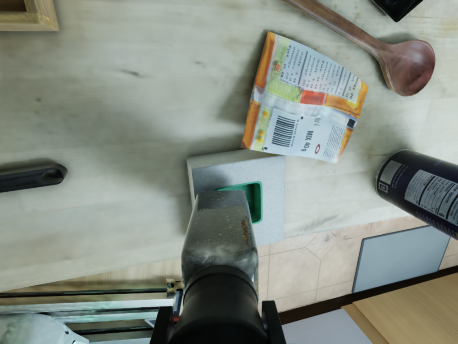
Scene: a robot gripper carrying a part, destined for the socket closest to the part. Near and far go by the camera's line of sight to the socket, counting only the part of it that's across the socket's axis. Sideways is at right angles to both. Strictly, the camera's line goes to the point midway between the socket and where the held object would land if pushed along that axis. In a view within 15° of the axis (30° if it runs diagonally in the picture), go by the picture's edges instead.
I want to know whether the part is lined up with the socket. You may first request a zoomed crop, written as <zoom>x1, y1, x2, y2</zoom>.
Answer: <zoom>60, 74, 330, 344</zoom>
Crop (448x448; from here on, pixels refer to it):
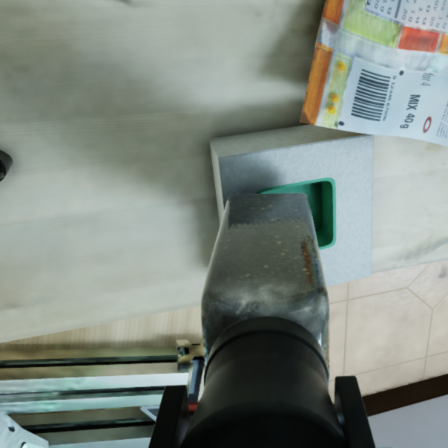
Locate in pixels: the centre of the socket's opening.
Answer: [297, 219]
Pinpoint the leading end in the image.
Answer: [269, 228]
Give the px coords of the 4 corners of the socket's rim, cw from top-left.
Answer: [256, 192], [332, 179], [333, 244], [262, 259]
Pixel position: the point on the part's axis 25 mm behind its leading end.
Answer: [268, 246]
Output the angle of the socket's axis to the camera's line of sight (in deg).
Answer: 33 degrees
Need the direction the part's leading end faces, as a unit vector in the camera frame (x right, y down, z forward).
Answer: [-0.01, -0.29, 0.96]
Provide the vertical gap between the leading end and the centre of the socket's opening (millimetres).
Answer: 12.8 mm
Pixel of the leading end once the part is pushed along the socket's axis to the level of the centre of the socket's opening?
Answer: [264, 219]
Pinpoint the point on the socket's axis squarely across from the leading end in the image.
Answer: [302, 228]
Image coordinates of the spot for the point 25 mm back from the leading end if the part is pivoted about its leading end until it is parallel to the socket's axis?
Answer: [279, 248]
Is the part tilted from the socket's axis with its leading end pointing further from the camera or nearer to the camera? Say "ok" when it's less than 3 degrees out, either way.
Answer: Further
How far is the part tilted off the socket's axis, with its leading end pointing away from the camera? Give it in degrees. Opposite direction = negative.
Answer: 11
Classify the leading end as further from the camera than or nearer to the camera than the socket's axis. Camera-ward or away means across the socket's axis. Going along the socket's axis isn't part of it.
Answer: Nearer
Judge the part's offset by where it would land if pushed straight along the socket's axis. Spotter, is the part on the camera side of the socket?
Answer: Yes
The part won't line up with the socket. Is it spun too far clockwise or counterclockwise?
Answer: It's spun 2° too far clockwise.
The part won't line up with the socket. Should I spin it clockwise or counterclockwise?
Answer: Spin it 2° counterclockwise.
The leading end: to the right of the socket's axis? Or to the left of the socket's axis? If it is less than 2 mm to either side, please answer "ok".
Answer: Left
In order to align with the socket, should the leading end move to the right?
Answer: Yes
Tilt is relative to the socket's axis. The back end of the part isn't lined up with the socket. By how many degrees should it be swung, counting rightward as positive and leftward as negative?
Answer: +12°
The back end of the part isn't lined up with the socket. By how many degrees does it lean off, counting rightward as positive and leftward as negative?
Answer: -12°
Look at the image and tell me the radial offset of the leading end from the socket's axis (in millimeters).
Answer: 23.8 mm
